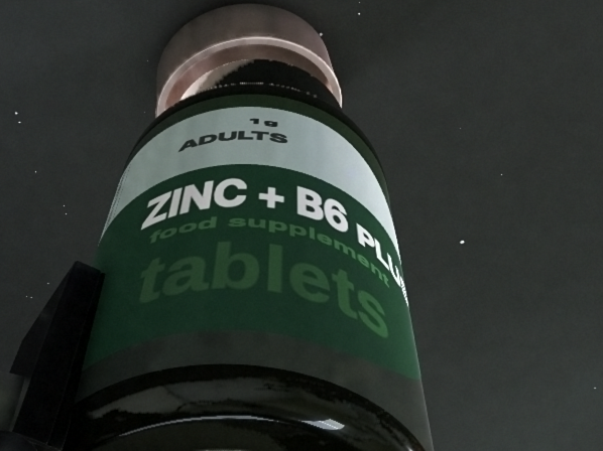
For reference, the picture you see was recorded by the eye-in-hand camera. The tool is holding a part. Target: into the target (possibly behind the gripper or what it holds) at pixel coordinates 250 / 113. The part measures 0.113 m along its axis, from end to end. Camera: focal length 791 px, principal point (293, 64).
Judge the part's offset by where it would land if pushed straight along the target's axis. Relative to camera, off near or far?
Near

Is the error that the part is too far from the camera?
No

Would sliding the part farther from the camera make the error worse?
No

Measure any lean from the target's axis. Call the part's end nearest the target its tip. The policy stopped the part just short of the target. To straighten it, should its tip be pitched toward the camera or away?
Its tip should be pitched toward the camera.

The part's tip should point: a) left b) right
a

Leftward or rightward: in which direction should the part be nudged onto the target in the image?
Leftward

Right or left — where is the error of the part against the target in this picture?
Right

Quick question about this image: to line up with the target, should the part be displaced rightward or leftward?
It should be displaced leftward.
